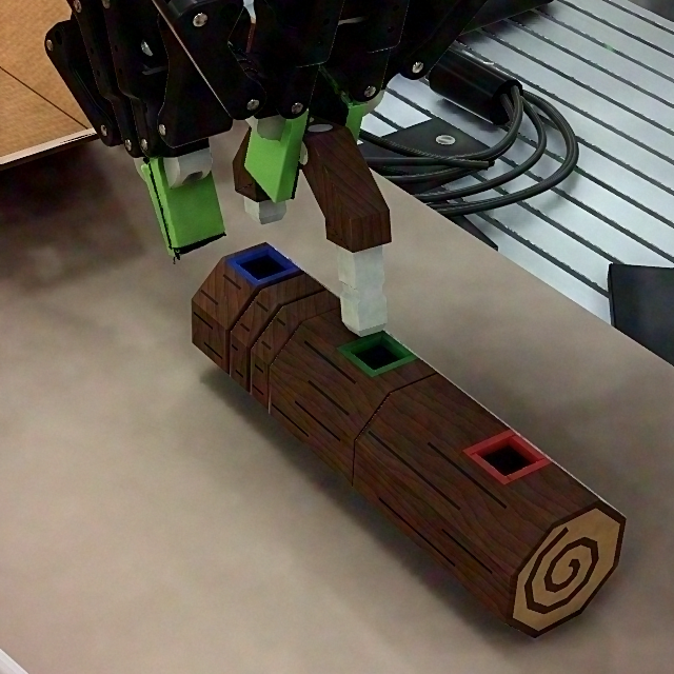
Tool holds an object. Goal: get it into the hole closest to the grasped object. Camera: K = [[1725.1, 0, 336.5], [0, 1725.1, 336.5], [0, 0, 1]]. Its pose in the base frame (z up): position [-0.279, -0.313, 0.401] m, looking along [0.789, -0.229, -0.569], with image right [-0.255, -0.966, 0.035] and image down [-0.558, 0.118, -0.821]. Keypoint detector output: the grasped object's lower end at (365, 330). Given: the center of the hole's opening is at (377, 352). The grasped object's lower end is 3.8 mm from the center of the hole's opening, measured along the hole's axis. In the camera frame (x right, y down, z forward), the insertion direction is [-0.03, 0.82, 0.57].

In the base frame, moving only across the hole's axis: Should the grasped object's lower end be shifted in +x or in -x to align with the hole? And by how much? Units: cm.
-x, 0.9 cm
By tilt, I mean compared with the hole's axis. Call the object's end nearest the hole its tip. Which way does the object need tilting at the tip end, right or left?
Left
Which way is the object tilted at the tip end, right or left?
Right
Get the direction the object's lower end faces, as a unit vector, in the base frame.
[-0.22, -0.05, -0.97]
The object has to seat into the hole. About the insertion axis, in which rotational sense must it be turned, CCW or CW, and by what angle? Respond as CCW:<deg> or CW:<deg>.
CCW:6
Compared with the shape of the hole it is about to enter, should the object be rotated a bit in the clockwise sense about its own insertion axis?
No
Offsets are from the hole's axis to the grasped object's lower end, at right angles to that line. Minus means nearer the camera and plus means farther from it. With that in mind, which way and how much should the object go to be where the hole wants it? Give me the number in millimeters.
-8 mm
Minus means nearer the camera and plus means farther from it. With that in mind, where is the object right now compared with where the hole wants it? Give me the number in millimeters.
+8 mm
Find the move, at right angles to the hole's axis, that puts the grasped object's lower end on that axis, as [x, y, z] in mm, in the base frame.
[-9.0, -2.1, 0.0]
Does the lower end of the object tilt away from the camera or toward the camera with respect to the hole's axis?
toward
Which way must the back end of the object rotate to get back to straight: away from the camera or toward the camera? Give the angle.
Toward the camera, 11°
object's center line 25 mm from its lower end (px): (360, 265)
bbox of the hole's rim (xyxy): [349, 337, 405, 369]
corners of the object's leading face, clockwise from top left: (346, 329), (370, 322), (384, 331), (360, 338)
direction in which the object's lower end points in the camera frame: [0.07, 0.92, 0.40]
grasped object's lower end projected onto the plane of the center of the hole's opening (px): (364, 339)
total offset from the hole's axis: 0.9 cm
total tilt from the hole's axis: 13°
